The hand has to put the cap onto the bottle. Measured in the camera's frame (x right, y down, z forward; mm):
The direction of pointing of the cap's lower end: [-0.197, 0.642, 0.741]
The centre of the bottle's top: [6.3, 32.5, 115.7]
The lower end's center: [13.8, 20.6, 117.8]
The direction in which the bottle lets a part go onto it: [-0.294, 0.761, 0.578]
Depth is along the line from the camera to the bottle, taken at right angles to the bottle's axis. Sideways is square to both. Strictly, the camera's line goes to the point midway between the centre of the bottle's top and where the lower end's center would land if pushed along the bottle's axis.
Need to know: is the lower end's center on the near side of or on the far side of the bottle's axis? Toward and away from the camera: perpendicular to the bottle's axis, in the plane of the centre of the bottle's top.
far side
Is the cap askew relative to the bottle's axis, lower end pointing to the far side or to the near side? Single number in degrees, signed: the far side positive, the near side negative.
13
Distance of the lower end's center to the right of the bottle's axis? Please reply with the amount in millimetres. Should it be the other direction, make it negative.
0
